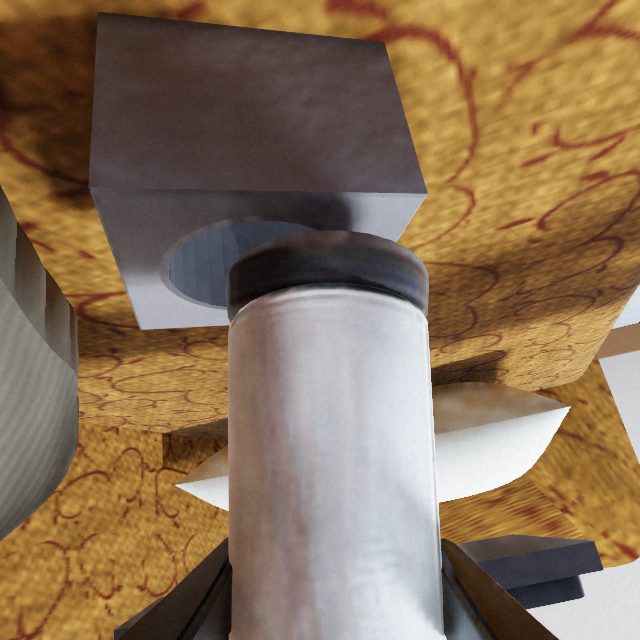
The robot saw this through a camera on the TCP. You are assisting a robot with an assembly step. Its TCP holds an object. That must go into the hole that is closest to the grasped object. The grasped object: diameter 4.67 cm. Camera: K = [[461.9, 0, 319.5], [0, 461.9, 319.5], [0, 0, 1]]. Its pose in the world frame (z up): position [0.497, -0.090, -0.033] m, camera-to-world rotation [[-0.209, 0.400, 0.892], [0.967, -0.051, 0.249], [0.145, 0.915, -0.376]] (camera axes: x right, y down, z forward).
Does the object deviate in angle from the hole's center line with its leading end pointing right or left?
right

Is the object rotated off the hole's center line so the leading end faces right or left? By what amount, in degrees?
right, 7°

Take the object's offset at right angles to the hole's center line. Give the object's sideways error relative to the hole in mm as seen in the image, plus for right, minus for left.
+16.9 mm

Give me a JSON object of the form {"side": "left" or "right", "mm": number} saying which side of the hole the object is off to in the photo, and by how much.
{"side": "right", "mm": 16.9}

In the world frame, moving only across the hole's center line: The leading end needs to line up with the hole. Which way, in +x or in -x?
+x

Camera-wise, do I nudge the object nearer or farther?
farther

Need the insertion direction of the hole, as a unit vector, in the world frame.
[0.00, 0.00, -1.00]

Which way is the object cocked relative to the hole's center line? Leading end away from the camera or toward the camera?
away

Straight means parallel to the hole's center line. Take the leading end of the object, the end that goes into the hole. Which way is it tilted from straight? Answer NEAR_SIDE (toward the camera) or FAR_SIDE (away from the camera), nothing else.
FAR_SIDE

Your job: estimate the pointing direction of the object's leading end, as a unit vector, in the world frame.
[0.06, 0.14, -0.99]

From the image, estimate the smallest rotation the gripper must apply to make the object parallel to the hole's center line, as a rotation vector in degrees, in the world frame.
[-8, 3, 0]

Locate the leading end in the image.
(327, 292)

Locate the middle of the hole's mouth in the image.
(257, 271)

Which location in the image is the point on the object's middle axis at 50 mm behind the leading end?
(335, 524)

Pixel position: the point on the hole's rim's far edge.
(267, 306)

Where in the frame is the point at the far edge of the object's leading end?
(326, 334)

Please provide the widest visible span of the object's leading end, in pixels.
203 px

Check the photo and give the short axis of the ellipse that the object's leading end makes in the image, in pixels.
105 px

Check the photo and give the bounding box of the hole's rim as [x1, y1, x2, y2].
[167, 221, 342, 308]

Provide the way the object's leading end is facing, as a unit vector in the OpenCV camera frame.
[-0.02, -0.89, 0.46]

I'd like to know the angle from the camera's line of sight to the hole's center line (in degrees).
61°

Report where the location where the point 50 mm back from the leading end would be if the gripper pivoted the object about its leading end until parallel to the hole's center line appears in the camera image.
(365, 521)

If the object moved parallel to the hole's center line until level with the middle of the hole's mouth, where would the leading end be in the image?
(316, 228)

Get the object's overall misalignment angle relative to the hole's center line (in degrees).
8°
